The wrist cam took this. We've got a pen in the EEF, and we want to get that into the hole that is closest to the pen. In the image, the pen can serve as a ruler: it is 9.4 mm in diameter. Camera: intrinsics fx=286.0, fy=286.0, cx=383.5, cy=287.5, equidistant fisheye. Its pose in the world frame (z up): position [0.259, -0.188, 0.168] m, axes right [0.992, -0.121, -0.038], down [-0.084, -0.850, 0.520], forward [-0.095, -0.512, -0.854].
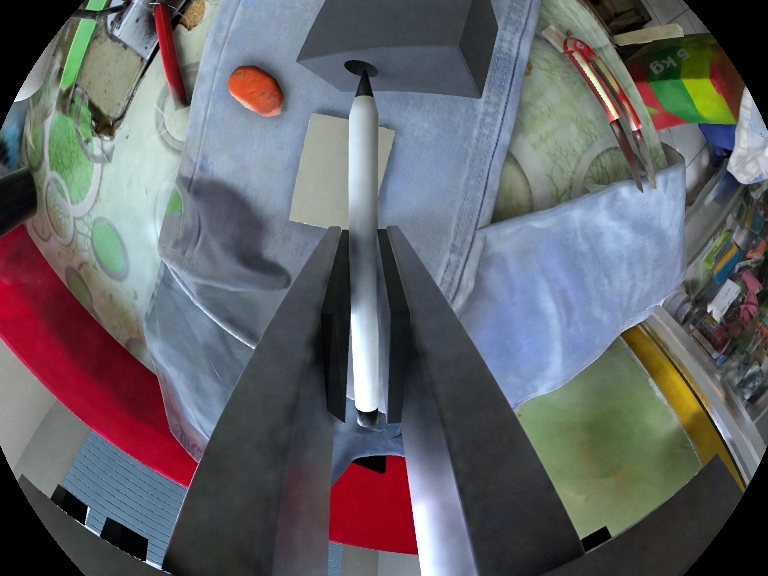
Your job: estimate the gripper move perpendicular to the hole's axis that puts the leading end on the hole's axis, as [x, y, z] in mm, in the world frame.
[-2.1, -0.3, -3.7]

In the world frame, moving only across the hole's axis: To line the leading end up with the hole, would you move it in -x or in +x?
-x

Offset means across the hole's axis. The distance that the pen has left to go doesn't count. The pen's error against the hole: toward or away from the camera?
Toward

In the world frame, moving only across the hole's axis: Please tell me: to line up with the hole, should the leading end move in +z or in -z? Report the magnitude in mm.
-z, 3.7 mm

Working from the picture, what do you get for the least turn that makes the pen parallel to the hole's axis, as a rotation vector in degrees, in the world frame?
[-3, -4, -15]

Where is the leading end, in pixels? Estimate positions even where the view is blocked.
(364, 68)

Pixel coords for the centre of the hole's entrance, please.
(361, 69)

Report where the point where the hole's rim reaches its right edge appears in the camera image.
(378, 74)

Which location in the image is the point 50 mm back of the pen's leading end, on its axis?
(363, 210)

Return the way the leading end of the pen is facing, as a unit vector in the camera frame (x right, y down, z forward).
[0.00, -0.96, -0.28]

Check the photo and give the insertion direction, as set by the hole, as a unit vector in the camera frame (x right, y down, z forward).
[0.28, -0.93, -0.24]

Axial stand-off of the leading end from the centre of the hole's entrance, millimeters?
1.6 mm

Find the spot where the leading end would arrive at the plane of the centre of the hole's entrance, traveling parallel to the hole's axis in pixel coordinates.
(366, 65)

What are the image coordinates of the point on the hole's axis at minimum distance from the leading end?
(360, 72)

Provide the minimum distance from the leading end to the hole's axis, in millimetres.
4.3 mm
